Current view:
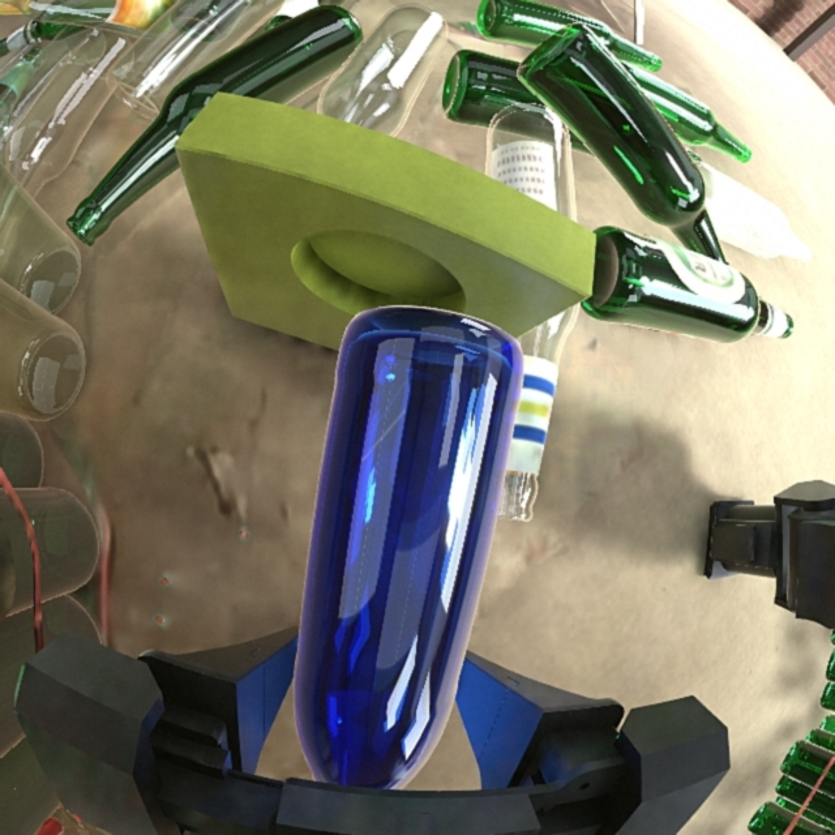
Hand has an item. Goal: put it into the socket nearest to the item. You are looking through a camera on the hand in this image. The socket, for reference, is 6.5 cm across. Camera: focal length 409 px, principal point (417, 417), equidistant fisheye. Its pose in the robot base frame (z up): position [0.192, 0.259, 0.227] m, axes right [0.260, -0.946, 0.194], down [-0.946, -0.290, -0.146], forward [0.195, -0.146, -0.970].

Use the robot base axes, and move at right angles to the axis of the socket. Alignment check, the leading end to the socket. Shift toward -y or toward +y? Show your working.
Move to the right ≈ -25.1 mm, along [0.00, -1.00, 0.04]
Move away from the viewer ≈ 1.7 mm, along [0.00, -0.04, -1.00]
y: -25.1 × -1.0 + 1.7 × -0.04 = 25.0 mm
Answer: +y

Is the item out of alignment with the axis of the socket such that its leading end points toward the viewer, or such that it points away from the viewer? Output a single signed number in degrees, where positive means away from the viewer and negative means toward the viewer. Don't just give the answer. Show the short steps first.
If it were straight, the item would be seen about 66° from end-on
It's seen about 76° from end-on
Its tail end leans 76 - 66 = 10° away from the viewer, so its leading end points toward the viewer
Answer: -10

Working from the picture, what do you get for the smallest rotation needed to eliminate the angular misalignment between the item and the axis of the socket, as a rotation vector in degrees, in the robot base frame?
[0, 9, -7]

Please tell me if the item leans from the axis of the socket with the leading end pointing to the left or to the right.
Left

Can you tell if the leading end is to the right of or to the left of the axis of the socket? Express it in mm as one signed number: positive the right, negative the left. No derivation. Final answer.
25.1

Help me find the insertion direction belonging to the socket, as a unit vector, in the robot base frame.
[1.00, 0.00, 0.00]

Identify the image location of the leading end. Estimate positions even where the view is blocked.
(438, 329)

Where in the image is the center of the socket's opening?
(376, 286)

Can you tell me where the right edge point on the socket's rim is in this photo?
(463, 314)

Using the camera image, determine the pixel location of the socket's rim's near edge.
(383, 235)

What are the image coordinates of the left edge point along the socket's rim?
(291, 264)

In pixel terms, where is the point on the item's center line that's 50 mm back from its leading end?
(412, 473)

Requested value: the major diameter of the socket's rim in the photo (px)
183 px

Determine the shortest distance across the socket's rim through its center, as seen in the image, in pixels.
85 px

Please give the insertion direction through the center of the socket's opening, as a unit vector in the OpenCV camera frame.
[0.26, -0.95, 0.19]

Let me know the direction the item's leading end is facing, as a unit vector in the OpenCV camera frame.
[0.18, -0.98, 0.02]

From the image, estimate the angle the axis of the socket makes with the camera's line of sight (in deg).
63 degrees

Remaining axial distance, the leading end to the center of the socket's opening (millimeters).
9.7 mm

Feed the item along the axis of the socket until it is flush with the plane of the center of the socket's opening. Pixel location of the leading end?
(444, 305)
